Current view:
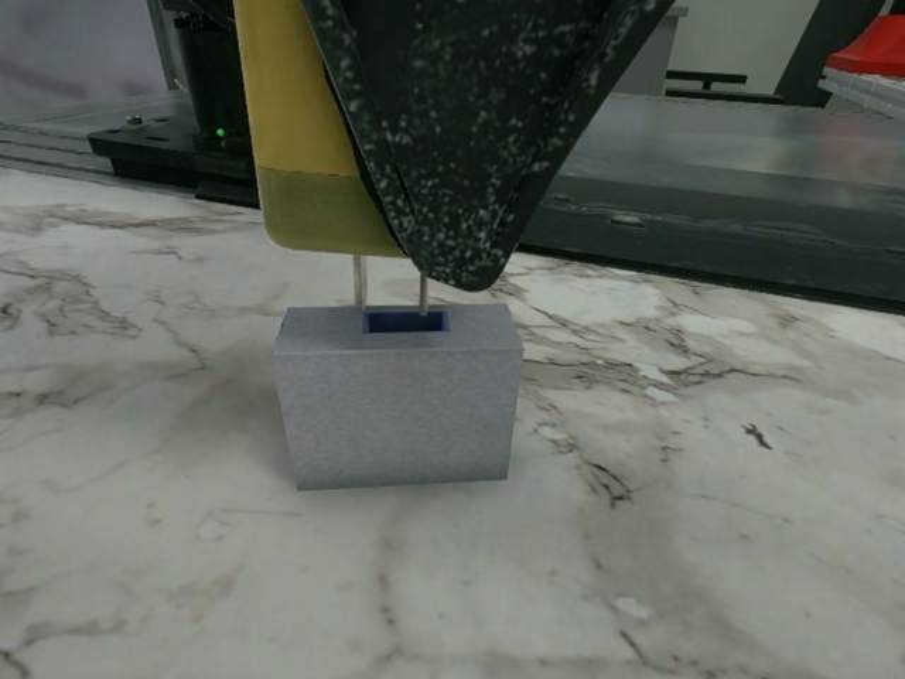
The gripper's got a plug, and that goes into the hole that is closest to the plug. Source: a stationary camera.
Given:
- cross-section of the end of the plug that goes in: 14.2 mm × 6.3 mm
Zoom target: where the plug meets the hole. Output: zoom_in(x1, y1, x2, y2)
zoom_in(290, 210, 500, 420)
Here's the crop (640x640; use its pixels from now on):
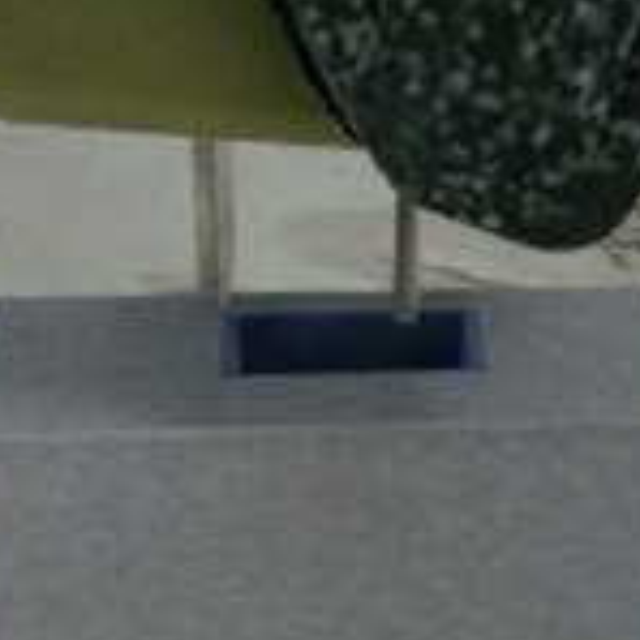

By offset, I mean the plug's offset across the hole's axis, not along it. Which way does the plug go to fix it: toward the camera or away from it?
Toward the camera, 2.3 mm.

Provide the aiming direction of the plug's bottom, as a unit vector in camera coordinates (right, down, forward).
[-0.07, 0.85, 0.53]

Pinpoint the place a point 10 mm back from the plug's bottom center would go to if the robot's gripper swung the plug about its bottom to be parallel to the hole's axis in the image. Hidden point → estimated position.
(306, 168)

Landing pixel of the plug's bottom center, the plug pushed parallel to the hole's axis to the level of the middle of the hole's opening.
(312, 325)

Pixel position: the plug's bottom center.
(312, 305)

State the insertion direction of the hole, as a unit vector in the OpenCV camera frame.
[-0.03, 0.84, 0.54]

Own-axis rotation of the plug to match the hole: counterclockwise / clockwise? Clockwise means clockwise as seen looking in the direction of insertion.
counterclockwise

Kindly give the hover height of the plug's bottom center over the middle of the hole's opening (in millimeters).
1.6 mm

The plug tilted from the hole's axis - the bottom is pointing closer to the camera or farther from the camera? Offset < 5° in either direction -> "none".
none

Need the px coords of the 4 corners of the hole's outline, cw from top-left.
(237, 316), (462, 311), (471, 369), (233, 374)

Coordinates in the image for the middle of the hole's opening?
(352, 342)

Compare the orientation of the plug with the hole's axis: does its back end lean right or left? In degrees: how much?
right, 2°

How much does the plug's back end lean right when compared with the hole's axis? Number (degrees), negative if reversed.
2

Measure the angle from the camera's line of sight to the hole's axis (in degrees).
59°
